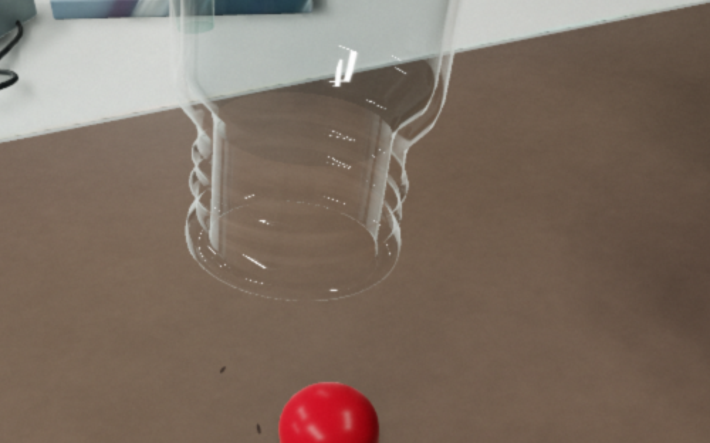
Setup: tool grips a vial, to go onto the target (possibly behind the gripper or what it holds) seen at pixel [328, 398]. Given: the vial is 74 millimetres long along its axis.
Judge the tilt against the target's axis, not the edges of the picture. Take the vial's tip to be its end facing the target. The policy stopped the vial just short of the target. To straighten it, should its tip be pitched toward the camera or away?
Its tip should be pitched away from the camera.

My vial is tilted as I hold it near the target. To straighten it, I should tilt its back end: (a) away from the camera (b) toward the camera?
b
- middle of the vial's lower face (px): [292, 245]

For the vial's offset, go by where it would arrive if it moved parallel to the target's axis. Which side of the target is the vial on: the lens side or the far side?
the far side

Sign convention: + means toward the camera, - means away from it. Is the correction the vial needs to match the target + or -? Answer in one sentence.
The correction is +.

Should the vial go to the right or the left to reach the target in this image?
The right

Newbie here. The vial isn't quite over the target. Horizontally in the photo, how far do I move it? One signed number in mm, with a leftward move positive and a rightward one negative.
-3.3 mm

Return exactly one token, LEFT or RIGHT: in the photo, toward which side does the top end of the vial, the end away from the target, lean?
RIGHT
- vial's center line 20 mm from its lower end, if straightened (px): [282, 69]
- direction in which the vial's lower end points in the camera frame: [-0.09, 0.82, 0.57]
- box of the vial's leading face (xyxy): [185, 195, 397, 306]
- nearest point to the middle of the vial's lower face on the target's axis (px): [322, 253]
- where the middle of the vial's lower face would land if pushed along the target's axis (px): [301, 388]
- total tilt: 8°
